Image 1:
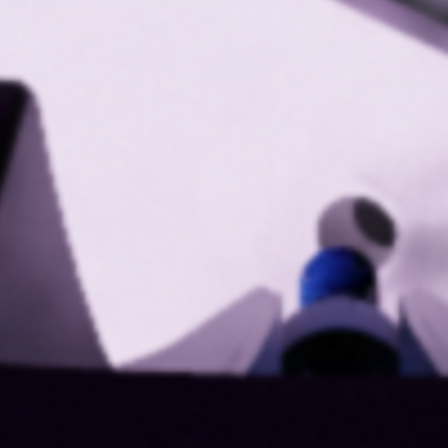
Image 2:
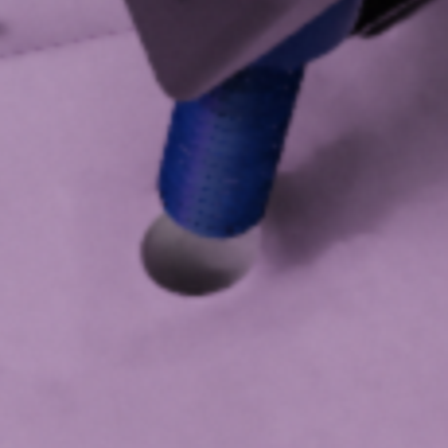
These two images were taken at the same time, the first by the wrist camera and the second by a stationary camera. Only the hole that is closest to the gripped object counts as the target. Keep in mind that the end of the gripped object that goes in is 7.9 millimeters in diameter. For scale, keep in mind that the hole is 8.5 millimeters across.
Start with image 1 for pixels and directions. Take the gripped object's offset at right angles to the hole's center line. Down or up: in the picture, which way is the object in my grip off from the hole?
down
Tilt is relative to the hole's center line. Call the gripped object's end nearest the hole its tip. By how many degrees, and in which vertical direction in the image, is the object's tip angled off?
7° up
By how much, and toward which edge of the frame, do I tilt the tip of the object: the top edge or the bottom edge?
7° toward the bottom edge
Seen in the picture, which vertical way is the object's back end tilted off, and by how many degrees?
Down, 7°
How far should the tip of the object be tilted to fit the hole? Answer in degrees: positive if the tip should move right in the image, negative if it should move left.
+17°
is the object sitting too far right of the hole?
yes
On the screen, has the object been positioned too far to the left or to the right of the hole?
It has been positioned too far to the right.
